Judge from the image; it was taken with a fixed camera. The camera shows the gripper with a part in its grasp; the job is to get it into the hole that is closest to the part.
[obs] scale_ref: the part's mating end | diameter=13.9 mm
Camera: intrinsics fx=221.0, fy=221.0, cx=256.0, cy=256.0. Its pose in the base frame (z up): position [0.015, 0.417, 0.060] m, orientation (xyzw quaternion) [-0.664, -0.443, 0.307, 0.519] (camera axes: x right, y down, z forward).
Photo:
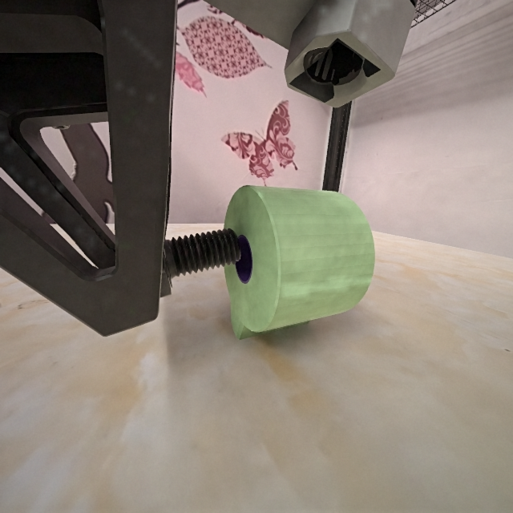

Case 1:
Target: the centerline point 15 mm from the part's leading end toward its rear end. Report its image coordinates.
(195, 252)

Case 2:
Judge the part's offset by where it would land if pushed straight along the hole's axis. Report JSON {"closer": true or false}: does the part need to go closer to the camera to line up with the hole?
{"closer": true}

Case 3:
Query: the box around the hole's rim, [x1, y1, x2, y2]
[235, 237, 251, 281]

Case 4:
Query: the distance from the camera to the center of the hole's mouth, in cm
8.2 cm

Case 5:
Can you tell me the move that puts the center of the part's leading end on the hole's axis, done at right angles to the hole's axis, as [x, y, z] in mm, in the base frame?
[4.5, 0.0, -4.5]

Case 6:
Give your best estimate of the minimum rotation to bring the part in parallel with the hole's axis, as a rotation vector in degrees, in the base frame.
[-8, 0, 1]

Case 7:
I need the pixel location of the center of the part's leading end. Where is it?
(235, 244)

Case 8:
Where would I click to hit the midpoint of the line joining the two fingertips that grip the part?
(135, 292)

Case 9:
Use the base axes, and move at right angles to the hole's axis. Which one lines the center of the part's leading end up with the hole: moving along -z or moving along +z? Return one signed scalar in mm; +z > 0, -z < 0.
-4

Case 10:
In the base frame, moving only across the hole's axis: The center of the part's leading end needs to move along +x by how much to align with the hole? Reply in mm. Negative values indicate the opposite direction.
+5

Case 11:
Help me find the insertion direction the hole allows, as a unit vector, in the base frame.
[0.00, 1.00, 0.00]

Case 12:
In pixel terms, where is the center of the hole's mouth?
(242, 259)

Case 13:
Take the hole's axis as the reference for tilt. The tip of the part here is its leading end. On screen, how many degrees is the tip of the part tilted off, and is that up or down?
7.8°, up

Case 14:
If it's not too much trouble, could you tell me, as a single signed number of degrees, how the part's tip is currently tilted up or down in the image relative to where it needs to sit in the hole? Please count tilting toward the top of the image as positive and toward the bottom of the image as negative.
+7.8°

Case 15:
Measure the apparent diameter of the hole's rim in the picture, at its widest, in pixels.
45

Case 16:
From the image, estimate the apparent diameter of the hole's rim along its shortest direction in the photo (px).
16
